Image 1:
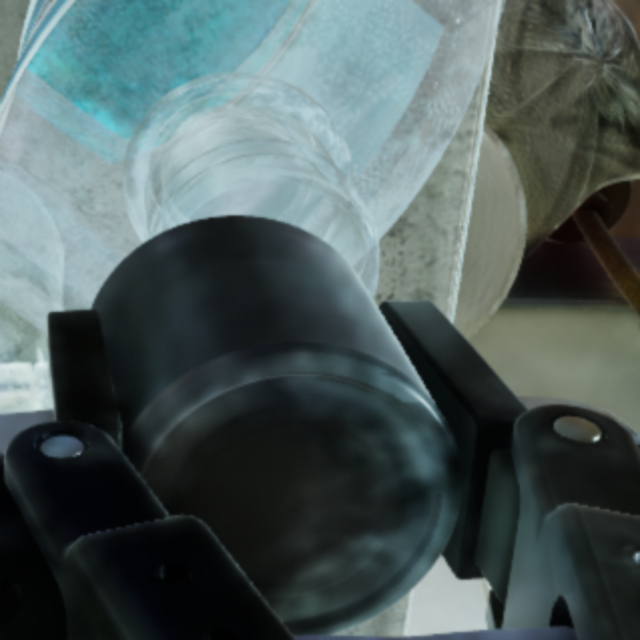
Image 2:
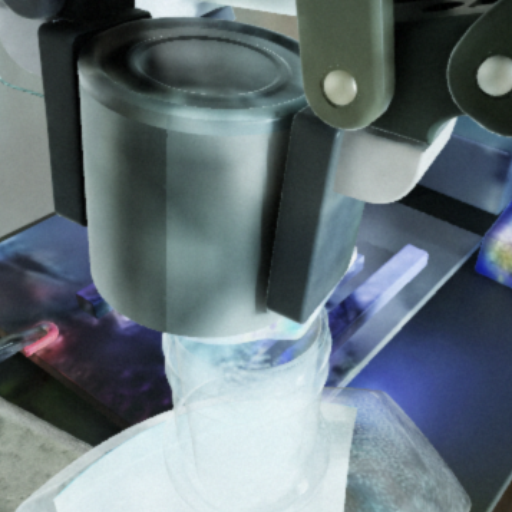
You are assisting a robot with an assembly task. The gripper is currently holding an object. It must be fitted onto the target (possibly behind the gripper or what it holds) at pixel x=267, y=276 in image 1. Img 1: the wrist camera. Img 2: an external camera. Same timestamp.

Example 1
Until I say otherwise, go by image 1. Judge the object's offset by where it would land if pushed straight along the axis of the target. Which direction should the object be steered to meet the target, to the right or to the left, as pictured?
It should be steered to the right.
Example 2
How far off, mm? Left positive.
8.4 mm
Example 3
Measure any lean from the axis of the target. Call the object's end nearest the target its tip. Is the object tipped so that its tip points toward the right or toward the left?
Its tip points toward the left.
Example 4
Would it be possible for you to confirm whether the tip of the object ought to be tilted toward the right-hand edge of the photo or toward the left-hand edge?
It ought to be tilted toward the right-hand edge.
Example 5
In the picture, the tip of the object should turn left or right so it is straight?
right
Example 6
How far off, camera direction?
2.5 mm too far from the camera.
